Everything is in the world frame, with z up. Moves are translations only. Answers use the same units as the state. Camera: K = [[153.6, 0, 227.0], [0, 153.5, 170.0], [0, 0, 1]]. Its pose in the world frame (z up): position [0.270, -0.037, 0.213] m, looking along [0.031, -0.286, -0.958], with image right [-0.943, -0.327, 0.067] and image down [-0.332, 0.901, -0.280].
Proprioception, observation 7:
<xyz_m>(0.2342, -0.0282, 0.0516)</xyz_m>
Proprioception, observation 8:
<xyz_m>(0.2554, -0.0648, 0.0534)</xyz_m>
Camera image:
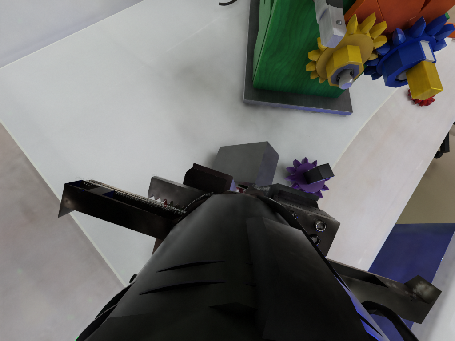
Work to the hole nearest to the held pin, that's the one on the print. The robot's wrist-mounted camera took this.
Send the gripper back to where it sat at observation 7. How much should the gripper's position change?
(-0.0212, 0.0366, -0.0018)
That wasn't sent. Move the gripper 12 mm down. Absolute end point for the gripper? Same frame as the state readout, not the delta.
(0.2554, -0.0648, 0.0414)
